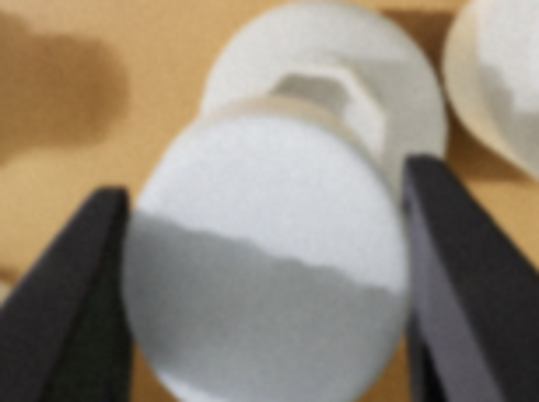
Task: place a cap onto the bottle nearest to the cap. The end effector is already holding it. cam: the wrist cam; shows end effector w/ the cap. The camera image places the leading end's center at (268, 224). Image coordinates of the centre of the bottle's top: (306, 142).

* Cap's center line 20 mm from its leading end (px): (268, 264)
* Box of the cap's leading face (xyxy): [144, 95, 392, 359]
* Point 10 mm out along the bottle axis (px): (300, 150)

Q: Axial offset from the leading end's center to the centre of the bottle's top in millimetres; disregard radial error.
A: Can't tell exactly when looking along the axis: about 19 to 36 mm. A look from the side would settle it.
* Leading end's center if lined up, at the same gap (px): (289, 166)
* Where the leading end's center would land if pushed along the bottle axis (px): (289, 190)

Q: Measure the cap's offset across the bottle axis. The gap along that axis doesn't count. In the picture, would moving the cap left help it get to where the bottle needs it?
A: No

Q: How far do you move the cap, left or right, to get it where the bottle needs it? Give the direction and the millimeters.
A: 2.1 mm right

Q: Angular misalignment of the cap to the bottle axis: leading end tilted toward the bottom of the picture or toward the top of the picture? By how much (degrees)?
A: 0°

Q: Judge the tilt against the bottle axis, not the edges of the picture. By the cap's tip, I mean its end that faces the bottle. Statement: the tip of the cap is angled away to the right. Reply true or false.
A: false

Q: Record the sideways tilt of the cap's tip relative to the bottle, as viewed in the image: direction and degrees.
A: Left, 6°

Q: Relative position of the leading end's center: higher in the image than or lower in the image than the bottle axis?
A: Lower

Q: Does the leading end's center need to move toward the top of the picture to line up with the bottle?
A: Yes
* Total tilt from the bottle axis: 6°
